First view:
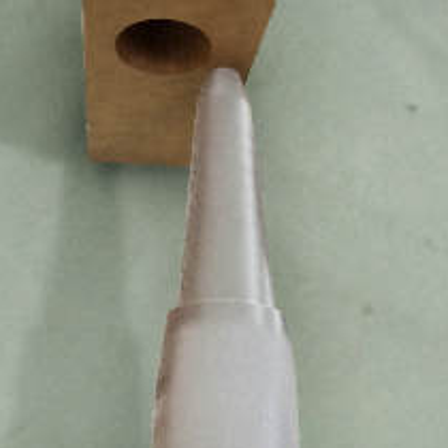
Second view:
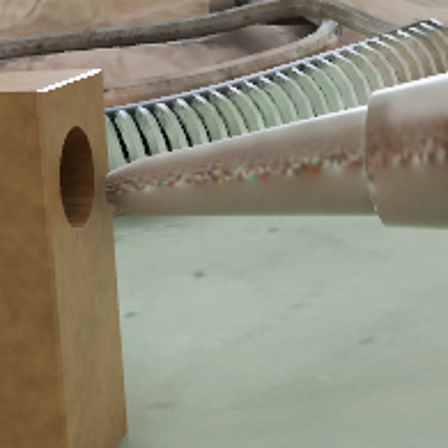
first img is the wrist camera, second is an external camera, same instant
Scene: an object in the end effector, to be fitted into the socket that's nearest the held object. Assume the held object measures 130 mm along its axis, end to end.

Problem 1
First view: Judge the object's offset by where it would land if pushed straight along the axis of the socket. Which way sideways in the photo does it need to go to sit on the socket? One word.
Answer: left
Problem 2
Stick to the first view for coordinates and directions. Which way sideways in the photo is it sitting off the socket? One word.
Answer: right
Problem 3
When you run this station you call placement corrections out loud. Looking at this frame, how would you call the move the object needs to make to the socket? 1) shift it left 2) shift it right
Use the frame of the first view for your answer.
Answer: 1
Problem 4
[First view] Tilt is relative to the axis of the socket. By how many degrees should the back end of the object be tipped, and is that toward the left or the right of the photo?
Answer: 2°, toward the right.
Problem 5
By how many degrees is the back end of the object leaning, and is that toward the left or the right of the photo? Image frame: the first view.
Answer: 2°, toward the left.
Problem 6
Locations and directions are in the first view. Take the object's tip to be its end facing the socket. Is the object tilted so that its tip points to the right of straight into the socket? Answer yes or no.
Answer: yes
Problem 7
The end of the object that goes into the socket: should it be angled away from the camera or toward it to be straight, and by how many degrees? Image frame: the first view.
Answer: Toward the camera, 6°
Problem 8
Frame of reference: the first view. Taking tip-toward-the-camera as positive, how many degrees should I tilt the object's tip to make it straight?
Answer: 6 degrees
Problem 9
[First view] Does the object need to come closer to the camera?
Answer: Yes.
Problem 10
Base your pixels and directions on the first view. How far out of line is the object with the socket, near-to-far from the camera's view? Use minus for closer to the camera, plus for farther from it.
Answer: +4.5 mm
